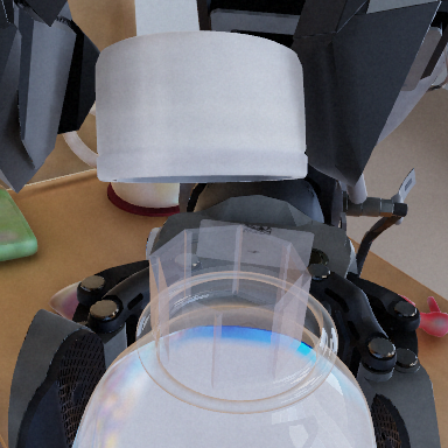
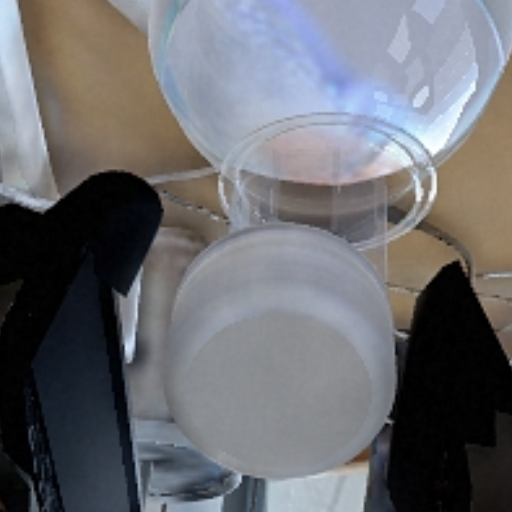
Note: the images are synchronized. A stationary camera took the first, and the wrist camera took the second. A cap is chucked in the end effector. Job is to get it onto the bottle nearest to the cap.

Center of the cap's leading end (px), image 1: [204, 179]
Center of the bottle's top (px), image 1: [229, 266]
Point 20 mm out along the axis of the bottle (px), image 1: [237, 141]
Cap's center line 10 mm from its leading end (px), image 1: [202, 109]
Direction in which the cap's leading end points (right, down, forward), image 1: [0.02, 0.99, 0.10]
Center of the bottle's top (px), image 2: [308, 272]
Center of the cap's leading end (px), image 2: [282, 321]
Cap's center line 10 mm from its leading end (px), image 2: [280, 361]
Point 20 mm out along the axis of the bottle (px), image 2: [304, 395]
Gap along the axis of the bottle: 12 mm
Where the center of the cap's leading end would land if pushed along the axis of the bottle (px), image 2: [285, 249]
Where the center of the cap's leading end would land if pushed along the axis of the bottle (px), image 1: [202, 246]

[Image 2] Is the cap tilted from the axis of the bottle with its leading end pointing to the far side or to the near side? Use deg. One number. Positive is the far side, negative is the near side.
29

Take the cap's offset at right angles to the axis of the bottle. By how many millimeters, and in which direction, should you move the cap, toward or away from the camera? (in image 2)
6 mm away from the camera

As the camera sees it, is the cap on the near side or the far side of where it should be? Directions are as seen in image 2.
the near side

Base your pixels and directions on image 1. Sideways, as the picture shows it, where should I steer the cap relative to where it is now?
Further right

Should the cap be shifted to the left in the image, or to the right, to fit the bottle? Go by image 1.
It should be shifted to the right.
